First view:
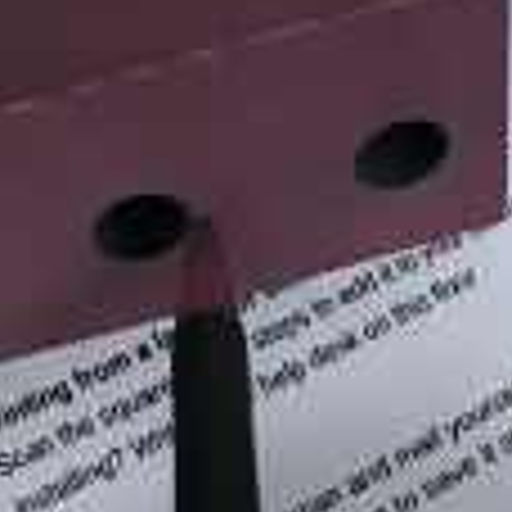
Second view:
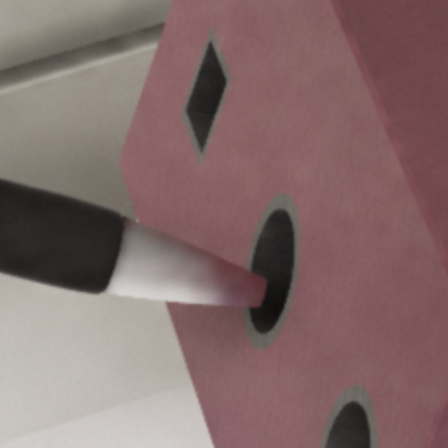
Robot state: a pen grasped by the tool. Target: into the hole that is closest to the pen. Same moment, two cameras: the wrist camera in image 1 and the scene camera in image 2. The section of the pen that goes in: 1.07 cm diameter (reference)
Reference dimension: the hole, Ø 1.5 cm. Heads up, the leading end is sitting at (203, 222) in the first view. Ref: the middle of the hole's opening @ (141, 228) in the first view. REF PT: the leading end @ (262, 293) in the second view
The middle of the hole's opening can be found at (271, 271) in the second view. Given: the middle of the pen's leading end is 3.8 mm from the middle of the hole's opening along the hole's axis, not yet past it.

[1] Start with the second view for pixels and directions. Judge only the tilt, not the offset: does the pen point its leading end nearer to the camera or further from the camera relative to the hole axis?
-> Nearer
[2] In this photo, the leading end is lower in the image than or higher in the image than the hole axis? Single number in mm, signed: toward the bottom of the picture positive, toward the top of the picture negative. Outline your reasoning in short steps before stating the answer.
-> Leading end at (262, 293), hole at (271, 271)
Gap along the axis ≈ 3.8 mm
Pushed straight in, it lands at (293, 298)
Its miss has a component of 23.1 px toward the bottom of the picture
Scale that way ≈ 8.52 px/mm
Offset = 23.1 / 8.52 = 2.7 mm
Final answer: 2.7
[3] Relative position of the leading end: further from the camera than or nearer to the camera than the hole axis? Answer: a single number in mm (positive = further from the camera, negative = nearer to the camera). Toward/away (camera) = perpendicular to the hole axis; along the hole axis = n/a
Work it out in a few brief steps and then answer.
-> The second view: leading end at (262, 293), hole at (271, 271)
The first view: leading end at (203, 222), hole at (141, 228)
Let g be the gap along the axis, d the offset away from the second view's camera, and s the offset downward in the second view
s ≈ 2.7 mm
In the second view it looks 0.7 mm out along the axis: 0.94 g + 0.33 d = 0.7
In the first view it looks 9.0 mm across the axis (right is positive): -0.83 d + 0.55 s = 9.0
Solving: g = 3.9 mm, d = -9.1 mm
Final answer: -9.1
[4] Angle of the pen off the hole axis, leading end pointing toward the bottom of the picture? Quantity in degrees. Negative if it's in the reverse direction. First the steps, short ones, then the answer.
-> Leading end at (262, 293)
20 mm back along its center line: (97, 250)
If it were straight, that would be at (100, 266)
The difference has a component of 15.8 px toward the top of the picture
At about 8.65 px/mm, that's 15.8 / 8.65 = 1.8 mm
Its back end leans asin(1.8 / 20) = 5° that way, so its leading end points toward the bottom of the picture
Final answer: 5
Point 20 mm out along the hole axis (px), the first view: (167, 338)
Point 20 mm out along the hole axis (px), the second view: (112, 245)
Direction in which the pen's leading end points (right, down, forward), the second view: [0.96, 0.25, 0.09]
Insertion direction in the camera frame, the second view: [0.96, 0.16, 0.25]
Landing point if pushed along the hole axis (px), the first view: (198, 202)
